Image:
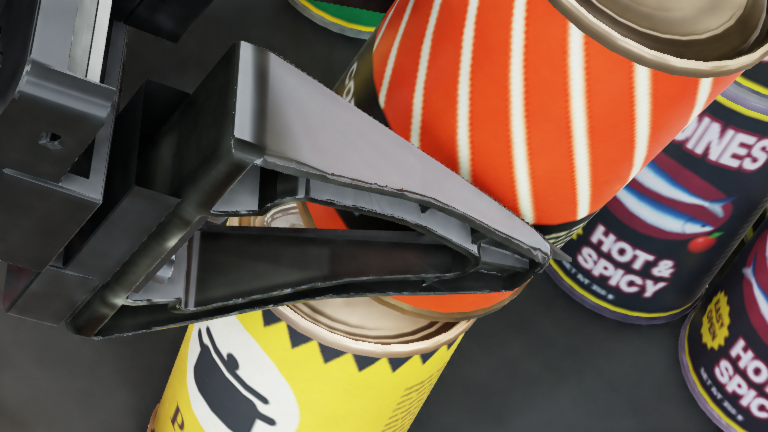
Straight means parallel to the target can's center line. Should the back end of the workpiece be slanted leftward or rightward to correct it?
It should be slanted leftward.

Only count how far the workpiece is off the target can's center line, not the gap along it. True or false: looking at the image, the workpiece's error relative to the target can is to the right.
True

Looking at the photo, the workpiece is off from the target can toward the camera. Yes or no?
No

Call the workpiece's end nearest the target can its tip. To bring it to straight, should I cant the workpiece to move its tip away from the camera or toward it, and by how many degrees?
Tip toward the camera, 5°
